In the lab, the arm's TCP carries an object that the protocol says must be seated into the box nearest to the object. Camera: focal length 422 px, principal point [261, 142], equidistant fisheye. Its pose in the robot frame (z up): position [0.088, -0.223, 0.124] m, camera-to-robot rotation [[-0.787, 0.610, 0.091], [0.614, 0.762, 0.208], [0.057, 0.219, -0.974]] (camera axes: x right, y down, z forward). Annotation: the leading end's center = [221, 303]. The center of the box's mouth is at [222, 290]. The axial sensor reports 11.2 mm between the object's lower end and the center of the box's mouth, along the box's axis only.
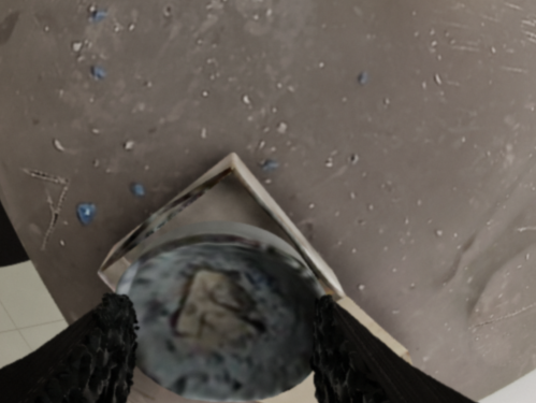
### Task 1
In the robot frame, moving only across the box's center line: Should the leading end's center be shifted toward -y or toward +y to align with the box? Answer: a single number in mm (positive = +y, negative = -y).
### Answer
2.3

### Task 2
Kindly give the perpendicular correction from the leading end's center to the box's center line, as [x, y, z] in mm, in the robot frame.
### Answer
[2.1, 2.3, 0.0]

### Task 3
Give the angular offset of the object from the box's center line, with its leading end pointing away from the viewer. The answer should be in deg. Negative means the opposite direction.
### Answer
1

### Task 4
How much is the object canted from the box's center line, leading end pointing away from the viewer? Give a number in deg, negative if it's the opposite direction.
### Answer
1

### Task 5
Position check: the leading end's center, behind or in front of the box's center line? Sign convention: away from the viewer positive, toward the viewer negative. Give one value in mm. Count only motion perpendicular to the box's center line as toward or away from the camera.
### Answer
-3.1

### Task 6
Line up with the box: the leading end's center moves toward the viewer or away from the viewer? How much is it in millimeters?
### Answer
away, 3.1 mm

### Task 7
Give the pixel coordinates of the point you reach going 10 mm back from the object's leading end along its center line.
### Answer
[220, 326]

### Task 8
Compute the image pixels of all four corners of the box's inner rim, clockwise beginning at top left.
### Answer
[99, 273], [232, 171], [343, 299], [215, 378]

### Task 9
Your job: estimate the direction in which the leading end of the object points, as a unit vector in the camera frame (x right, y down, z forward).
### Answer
[-0.05, -0.20, 0.98]

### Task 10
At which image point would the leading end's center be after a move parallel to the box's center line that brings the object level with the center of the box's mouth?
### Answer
[222, 281]

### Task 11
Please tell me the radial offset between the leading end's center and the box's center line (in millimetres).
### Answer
3.1 mm
